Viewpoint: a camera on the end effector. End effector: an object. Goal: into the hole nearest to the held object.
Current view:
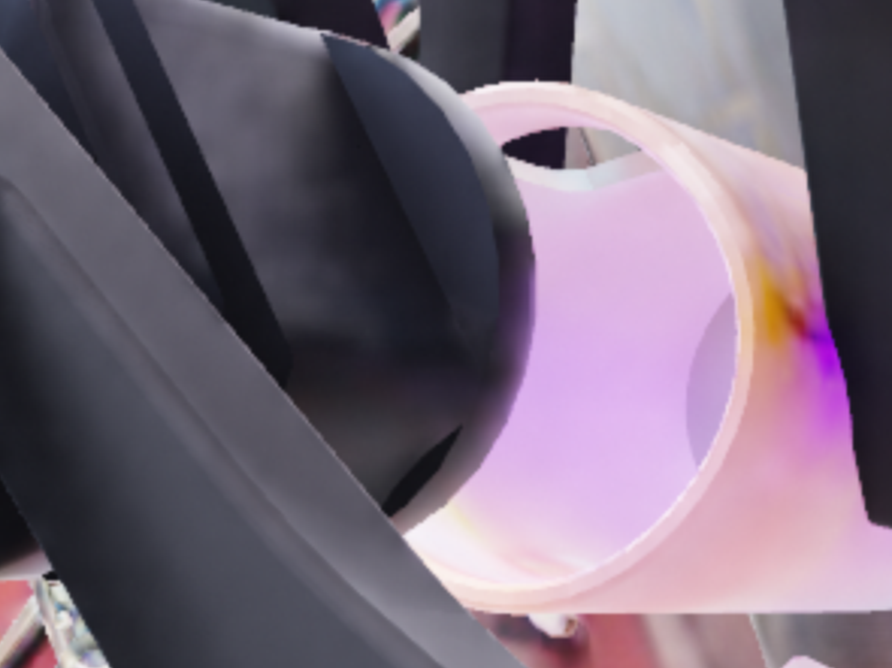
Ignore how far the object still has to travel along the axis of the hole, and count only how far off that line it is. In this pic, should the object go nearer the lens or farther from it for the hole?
Nearer
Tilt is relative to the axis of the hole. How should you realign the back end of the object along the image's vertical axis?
Tilt it up
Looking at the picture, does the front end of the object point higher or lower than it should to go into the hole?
higher
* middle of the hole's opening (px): [504, 343]
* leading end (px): [306, 298]
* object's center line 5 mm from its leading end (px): [255, 292]
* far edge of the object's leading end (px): [101, 260]
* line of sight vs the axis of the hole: 28°
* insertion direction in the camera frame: [0.62, 0.12, 0.78]
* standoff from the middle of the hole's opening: 0.019 m
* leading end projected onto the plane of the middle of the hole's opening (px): [482, 330]
